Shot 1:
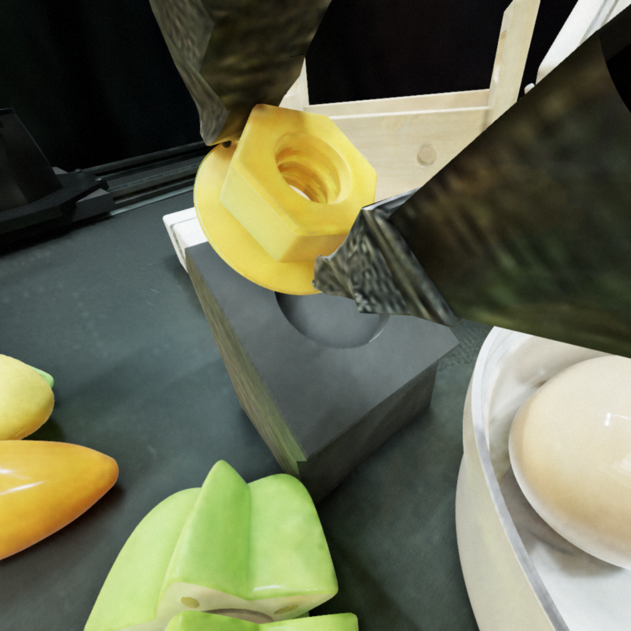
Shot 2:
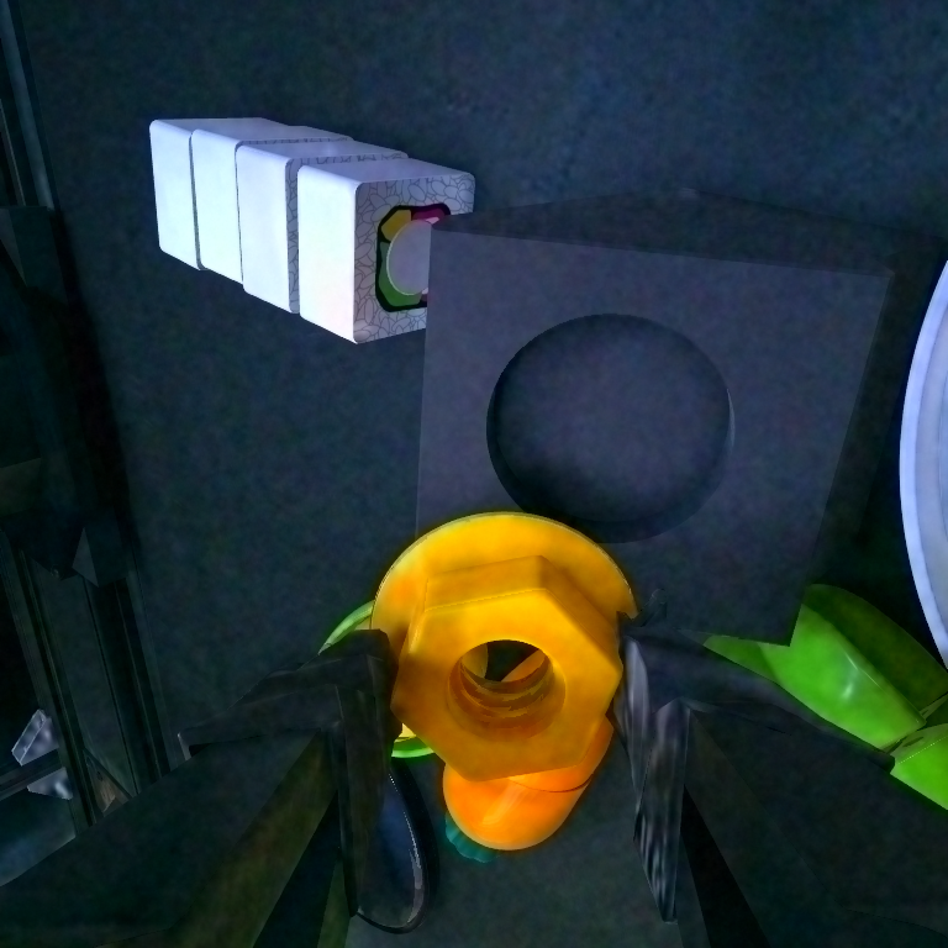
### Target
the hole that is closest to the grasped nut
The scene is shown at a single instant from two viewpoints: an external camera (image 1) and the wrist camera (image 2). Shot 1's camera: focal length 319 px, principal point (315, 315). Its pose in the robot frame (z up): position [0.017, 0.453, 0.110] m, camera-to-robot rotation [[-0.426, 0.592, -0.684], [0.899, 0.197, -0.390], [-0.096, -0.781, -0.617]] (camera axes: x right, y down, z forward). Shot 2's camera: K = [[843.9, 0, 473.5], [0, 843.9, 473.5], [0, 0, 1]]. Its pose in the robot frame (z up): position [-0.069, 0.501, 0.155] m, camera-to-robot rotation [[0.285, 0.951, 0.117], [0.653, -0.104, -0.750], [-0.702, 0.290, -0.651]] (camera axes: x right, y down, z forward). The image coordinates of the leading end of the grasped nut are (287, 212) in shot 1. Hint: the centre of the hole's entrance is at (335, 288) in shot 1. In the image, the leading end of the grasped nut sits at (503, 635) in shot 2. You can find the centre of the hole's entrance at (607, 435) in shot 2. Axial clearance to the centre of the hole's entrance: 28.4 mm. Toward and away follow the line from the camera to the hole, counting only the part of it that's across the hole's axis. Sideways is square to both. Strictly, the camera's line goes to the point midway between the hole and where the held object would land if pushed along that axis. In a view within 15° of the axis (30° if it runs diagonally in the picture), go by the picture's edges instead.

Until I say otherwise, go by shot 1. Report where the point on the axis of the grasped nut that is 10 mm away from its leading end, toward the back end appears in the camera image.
(308, 178)
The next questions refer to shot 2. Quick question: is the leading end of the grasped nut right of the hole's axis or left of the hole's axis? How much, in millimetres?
left, 9 mm
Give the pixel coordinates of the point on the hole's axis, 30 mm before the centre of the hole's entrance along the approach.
(600, 529)
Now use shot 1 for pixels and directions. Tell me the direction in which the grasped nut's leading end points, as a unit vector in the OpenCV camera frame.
[-0.44, 0.31, 0.84]
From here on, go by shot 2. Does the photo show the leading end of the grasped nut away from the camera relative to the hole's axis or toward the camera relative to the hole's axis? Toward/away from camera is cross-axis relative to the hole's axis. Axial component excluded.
away
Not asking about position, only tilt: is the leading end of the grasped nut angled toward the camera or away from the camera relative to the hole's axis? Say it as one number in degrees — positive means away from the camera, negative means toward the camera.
5.6
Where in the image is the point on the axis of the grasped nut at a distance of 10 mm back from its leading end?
(505, 679)
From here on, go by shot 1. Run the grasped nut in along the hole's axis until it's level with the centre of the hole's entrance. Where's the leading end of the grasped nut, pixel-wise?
(264, 283)
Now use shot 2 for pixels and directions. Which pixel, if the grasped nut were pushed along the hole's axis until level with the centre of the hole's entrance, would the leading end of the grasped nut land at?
(528, 532)
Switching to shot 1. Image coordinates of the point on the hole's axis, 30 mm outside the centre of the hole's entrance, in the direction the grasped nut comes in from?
(385, 221)
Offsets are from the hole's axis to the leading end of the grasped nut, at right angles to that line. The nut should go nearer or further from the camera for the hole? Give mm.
Further, 10 mm.
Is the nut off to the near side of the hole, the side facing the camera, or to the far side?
near
